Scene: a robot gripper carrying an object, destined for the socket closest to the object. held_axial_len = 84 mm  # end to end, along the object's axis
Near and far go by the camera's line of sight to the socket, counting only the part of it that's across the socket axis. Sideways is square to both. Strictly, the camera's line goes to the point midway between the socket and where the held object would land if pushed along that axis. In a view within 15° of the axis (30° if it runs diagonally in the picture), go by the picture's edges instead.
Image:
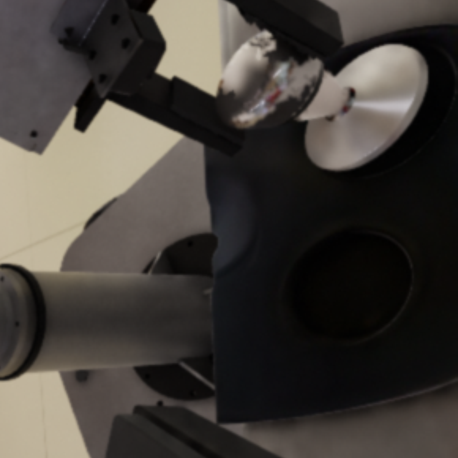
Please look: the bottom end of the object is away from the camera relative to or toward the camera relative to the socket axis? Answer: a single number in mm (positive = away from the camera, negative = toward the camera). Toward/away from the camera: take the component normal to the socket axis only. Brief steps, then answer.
Leading end at [365, 111], socket at [374, 112]
Gap along the axis ≈ 9.0 mm
Pushed straight in, it lands at [374, 113]
Its miss has a component of 0.1 px away from the camera
Scale that way ≈ 1.83 px/mm
Offset = 0.1 / 1.83 = 0.1 mm
Answer: 0.1
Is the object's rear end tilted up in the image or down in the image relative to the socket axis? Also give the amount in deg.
up, 1°
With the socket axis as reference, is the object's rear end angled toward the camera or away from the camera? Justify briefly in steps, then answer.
If it were straight, the object would be seen about 29° from end-on
It's seen about 43° from end-on
Its rear end leans 43 - 29 = 14° away from the camera, so its leading end points toward the camera
Answer: away
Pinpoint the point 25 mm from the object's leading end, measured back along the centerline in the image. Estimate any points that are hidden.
[330, 101]
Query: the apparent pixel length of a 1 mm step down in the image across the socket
2.5
